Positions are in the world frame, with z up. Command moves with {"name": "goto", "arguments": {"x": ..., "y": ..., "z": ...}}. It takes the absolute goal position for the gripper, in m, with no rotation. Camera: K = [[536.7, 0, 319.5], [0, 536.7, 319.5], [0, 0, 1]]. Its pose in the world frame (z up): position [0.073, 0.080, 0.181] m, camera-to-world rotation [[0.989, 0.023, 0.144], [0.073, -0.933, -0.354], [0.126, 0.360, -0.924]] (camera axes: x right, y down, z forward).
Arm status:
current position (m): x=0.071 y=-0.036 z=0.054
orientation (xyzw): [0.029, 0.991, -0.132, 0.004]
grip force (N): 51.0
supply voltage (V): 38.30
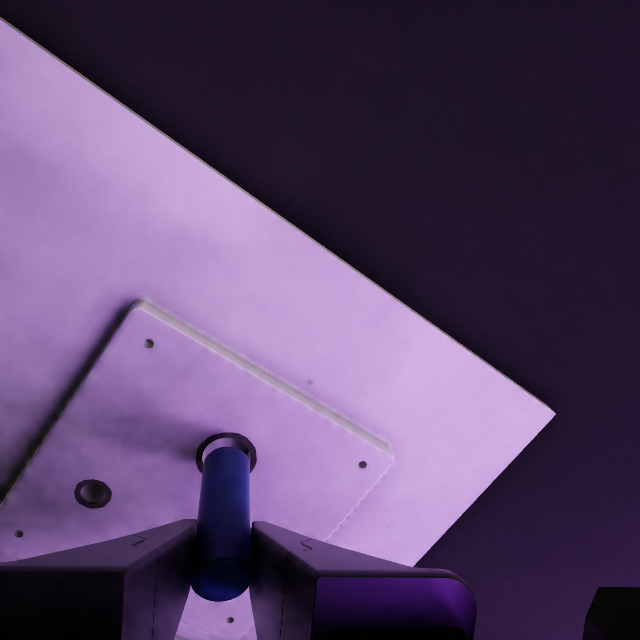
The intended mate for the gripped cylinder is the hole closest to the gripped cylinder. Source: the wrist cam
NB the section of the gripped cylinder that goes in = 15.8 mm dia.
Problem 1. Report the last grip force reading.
51.0 N
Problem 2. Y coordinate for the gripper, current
-0.036
